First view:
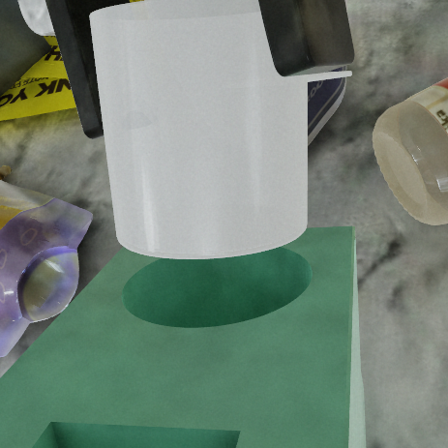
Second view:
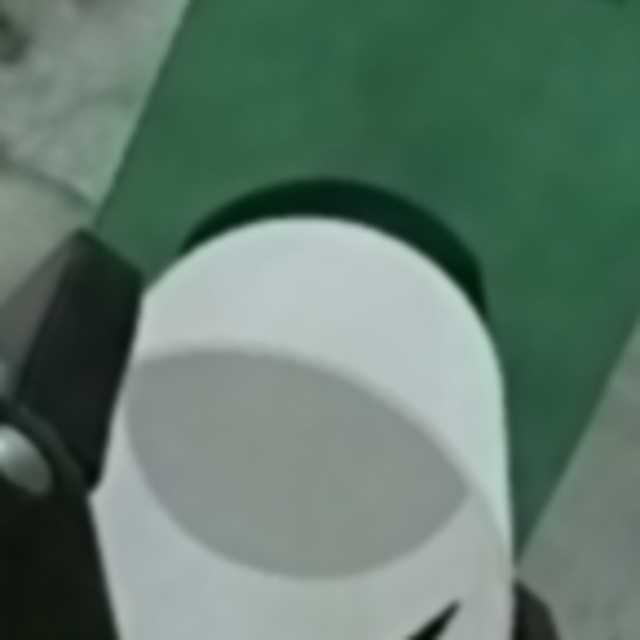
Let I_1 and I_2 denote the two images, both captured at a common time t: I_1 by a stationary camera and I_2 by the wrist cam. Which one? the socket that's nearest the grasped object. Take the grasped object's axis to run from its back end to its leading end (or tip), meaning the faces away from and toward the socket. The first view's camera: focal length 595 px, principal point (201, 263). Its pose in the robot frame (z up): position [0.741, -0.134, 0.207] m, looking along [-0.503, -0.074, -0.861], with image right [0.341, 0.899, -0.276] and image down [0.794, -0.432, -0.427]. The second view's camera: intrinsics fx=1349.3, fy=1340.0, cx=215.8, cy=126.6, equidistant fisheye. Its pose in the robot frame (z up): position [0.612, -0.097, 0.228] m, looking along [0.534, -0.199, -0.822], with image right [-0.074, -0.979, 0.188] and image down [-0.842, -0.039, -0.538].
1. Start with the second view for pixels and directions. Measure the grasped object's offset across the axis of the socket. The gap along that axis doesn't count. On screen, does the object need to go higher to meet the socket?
Yes

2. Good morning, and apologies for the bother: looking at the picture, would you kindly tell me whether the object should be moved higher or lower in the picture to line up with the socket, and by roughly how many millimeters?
Higher, by 1.8 mm

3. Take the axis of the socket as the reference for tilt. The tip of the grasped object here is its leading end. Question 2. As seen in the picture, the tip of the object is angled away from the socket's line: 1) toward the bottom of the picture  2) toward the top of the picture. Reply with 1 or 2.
2

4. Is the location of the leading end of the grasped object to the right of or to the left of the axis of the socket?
left

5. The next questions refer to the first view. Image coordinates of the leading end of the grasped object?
(211, 231)

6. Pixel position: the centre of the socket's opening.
(215, 279)

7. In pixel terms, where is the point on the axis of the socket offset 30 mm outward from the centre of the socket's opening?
(198, 157)

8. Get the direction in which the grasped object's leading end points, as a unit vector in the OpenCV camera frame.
[0.07, 0.95, 0.31]

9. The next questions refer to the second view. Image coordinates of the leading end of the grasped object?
(306, 406)

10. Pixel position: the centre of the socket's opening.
(318, 367)

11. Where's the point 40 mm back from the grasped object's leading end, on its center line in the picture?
(248, 559)

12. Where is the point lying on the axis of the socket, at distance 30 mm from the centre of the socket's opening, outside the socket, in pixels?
(307, 439)

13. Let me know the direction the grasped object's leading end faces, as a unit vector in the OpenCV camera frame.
[0.19, -0.14, 0.97]

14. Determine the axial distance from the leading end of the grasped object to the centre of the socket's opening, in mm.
11.5 mm

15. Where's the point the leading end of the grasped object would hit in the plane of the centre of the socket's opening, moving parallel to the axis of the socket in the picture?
(310, 381)

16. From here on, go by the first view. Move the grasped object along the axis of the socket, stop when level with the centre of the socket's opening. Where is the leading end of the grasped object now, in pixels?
(217, 275)

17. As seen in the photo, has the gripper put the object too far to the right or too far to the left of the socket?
It has put it too far to the right.

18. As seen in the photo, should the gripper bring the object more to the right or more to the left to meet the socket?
It should bring it more to the left.

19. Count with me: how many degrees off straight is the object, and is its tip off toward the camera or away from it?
5 degrees, toward the camera.

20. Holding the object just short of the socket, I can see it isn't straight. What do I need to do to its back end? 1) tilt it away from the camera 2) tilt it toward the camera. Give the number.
2
